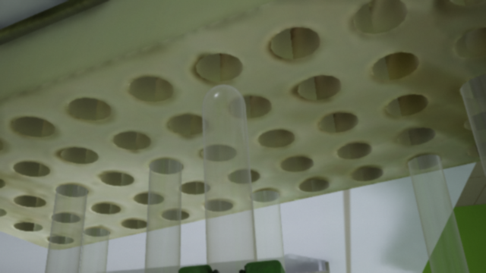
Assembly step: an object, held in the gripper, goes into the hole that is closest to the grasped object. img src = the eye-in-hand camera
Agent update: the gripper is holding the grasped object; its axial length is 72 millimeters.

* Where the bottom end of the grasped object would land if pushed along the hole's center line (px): [222, 78]
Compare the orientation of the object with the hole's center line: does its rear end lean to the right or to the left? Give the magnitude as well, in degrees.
Right, 1.2°
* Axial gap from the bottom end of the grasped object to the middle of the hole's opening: 3.0 mm
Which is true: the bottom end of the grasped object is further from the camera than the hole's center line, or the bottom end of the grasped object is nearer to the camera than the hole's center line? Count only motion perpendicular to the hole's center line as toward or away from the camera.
Further
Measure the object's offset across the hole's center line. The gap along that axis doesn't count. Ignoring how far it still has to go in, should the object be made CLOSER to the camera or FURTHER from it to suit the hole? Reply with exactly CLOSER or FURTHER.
CLOSER
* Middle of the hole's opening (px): [219, 68]
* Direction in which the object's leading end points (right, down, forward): [-0.06, -0.88, 0.46]
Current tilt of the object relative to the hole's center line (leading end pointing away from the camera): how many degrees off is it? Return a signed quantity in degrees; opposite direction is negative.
-1.3
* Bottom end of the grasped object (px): [222, 87]
